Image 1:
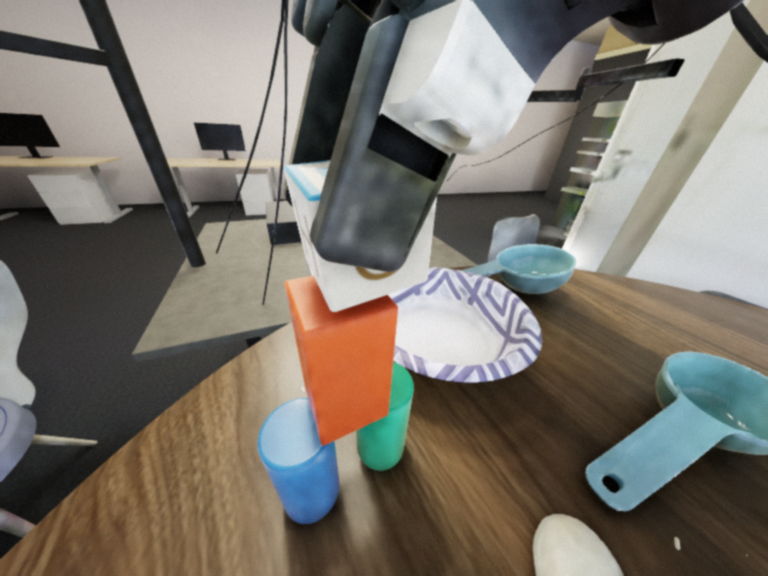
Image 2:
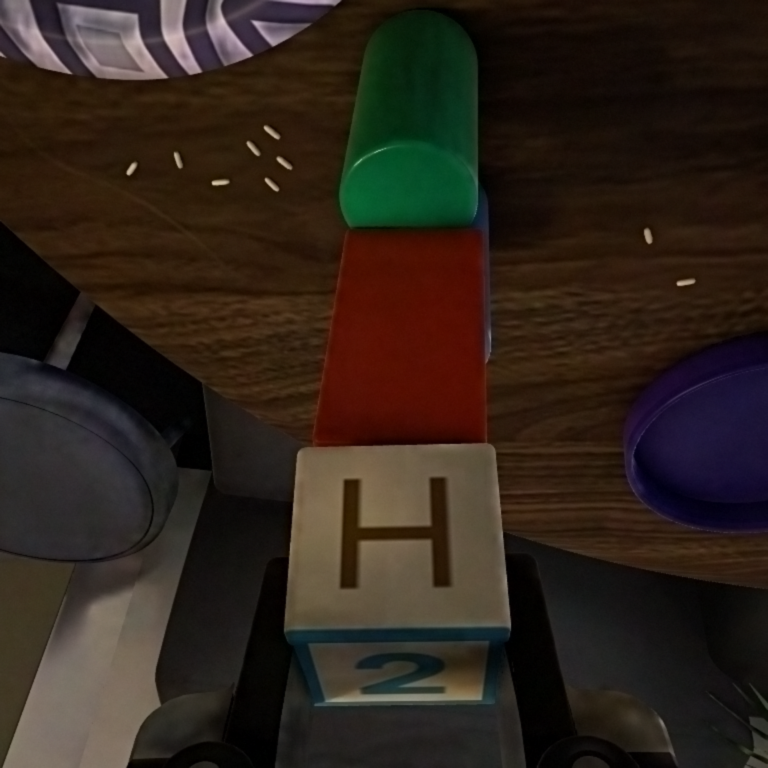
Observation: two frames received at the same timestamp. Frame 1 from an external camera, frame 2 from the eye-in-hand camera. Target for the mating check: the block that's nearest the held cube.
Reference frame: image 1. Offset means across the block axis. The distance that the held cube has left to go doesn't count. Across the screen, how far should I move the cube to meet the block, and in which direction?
8 mm to the left

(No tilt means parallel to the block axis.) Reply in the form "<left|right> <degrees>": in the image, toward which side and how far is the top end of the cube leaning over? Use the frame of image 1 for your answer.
left 4

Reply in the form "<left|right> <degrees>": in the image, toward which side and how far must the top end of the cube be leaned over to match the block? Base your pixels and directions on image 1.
right 4

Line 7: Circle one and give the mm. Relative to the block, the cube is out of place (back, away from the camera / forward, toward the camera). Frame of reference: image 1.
Back, away from the camera, 3 mm

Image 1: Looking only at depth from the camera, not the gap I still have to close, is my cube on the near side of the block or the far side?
It's on the far side.

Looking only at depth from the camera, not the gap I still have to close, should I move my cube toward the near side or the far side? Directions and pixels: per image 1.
Toward the near side.

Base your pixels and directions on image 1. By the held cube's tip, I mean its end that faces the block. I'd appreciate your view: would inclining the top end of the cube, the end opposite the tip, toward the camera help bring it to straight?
No
